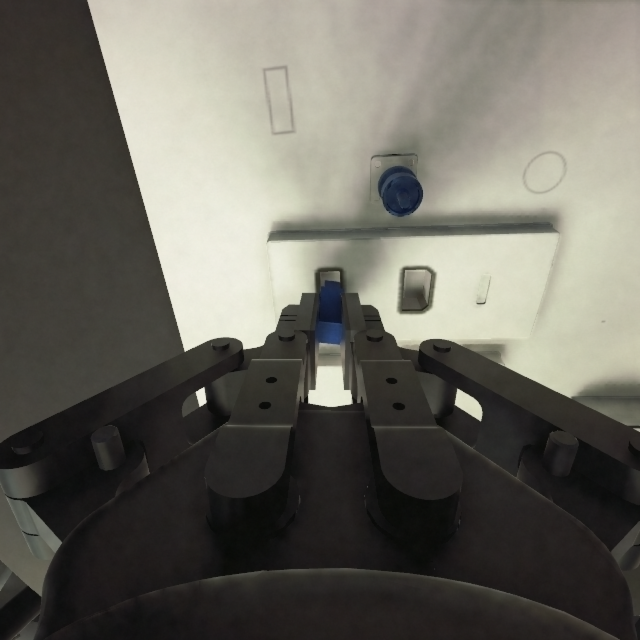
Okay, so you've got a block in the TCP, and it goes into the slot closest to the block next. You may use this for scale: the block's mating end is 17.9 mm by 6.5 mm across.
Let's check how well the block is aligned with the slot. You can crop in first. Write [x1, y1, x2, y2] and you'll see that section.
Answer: [280, 250, 380, 350]
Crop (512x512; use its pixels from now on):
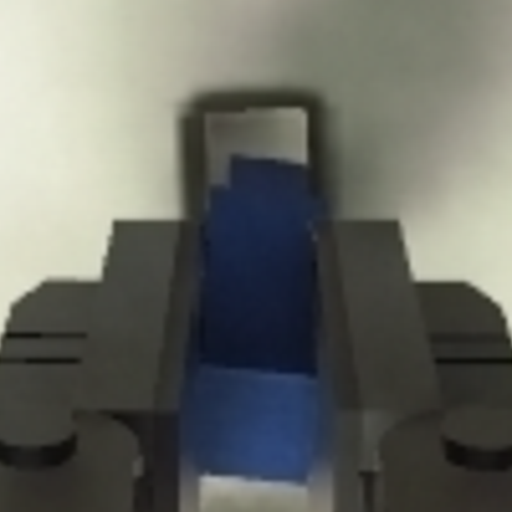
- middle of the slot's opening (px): (258, 218)
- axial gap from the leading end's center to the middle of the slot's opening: 3.2 mm
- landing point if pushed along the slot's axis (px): (257, 234)
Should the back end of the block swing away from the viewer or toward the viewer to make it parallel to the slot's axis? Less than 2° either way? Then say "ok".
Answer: ok
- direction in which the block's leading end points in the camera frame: [0.03, -0.53, 0.85]
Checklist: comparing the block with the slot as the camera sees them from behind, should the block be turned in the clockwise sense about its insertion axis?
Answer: No
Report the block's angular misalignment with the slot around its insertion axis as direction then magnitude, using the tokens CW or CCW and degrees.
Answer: CW 6
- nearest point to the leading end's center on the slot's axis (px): (258, 237)
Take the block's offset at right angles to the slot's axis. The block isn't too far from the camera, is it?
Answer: Yes, it is.
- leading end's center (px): (257, 253)
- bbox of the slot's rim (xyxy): [204, 112, 309, 318]
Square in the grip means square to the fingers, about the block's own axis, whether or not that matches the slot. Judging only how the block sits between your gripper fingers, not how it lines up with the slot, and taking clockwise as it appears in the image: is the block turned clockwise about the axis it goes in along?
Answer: Yes
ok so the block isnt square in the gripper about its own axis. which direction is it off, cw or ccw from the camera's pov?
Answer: cw
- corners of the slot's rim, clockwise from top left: (204, 113), (309, 112), (309, 317), (211, 318)
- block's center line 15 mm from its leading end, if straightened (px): (256, 348)
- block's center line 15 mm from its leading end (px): (257, 346)
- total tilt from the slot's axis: 1°
